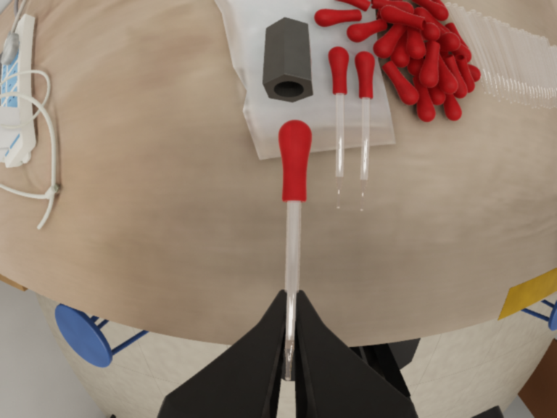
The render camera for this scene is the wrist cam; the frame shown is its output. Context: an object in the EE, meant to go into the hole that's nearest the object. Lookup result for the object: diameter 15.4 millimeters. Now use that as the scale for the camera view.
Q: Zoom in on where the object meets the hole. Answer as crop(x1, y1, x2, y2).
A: crop(150, 0, 430, 280)
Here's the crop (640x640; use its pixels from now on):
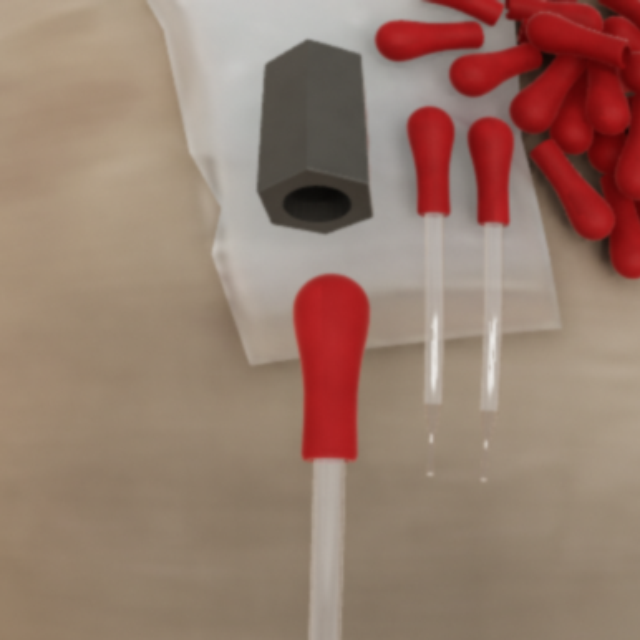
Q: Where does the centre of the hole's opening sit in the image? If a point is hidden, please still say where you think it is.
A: (317, 204)
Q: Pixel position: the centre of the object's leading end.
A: (331, 277)
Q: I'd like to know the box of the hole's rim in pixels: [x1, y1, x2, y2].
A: [282, 185, 351, 222]
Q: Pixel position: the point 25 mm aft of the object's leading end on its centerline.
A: (330, 395)
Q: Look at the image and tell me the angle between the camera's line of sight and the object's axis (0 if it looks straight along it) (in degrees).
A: 64
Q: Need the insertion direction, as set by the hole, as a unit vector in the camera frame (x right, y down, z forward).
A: [0.02, -1.00, 0.09]
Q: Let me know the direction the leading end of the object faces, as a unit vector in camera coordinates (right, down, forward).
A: [0.03, -1.00, 0.09]
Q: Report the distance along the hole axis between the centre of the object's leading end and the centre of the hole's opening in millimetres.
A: 24.1 mm
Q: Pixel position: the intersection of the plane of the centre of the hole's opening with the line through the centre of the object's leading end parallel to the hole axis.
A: (330, 182)
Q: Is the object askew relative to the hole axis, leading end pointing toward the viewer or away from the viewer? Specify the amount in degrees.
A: 0°
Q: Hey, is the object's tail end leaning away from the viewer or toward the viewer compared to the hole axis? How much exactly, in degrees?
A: 0°
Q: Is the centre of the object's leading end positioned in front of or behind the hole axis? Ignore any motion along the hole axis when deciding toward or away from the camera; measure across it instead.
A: In front
